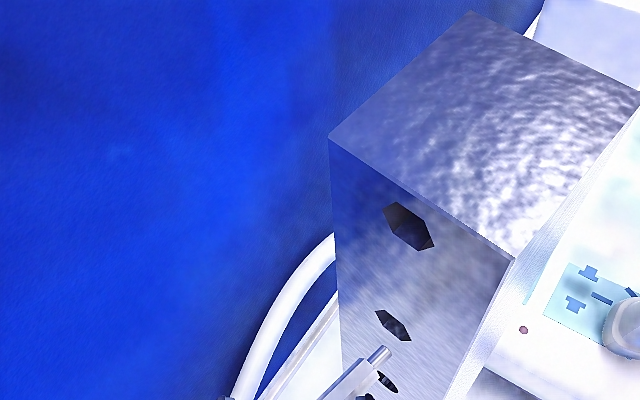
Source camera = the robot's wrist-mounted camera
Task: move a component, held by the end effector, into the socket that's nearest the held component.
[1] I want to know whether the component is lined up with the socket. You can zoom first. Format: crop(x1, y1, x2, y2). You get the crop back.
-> crop(310, 230, 480, 400)
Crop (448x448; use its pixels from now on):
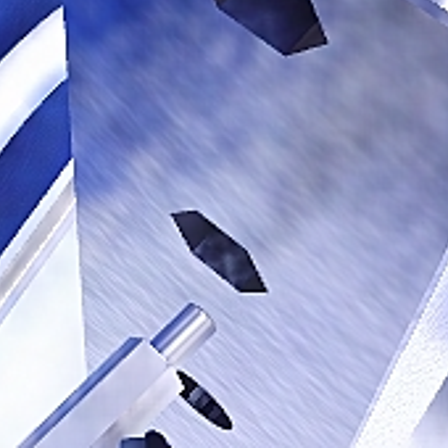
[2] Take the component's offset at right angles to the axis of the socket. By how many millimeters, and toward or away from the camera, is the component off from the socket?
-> 2.1 mm away from the camera.
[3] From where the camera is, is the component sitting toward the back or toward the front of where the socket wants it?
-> back
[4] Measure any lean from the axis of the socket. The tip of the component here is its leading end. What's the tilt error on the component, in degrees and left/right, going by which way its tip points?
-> 4° right
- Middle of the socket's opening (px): (218, 252)
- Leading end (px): (203, 316)
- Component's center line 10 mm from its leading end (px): (110, 408)
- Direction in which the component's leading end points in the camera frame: [0.73, -0.58, 0.36]
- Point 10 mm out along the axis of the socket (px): (132, 350)
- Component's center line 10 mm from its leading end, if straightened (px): (117, 416)
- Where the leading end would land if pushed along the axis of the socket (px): (235, 279)
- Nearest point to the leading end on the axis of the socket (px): (186, 289)
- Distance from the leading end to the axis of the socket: 3.1 mm
